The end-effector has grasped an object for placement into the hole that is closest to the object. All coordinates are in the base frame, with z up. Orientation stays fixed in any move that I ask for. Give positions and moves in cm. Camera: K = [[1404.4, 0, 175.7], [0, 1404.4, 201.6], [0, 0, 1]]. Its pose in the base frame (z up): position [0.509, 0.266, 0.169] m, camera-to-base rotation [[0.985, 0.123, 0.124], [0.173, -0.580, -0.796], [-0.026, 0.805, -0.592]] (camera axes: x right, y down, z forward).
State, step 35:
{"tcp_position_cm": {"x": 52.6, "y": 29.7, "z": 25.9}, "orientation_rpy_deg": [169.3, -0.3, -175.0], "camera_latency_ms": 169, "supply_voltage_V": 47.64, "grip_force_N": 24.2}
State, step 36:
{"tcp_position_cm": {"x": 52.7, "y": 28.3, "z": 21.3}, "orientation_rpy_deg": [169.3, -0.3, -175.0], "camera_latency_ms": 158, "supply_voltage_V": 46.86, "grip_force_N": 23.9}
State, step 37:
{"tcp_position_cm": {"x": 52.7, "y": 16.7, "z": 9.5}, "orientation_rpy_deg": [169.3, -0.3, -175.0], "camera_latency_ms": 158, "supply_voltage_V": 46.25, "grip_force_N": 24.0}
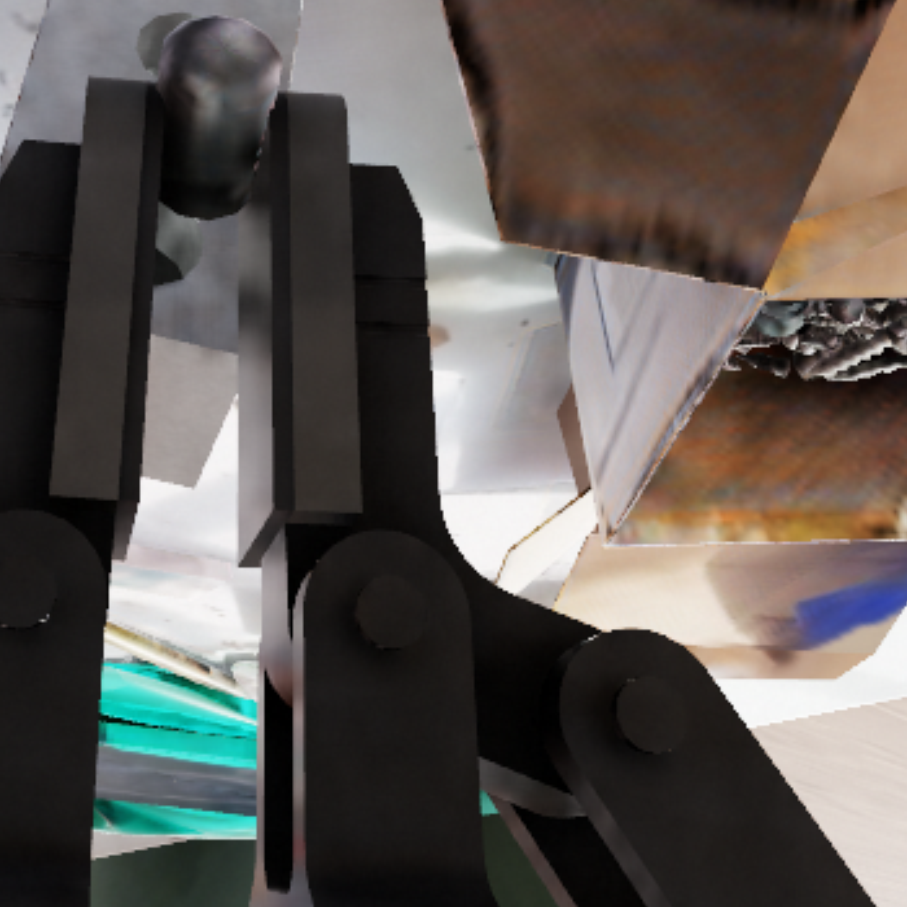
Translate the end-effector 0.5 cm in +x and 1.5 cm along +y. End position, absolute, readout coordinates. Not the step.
{"x": 53.2, "y": 18.2, "z": 9.5}
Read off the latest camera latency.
158 ms
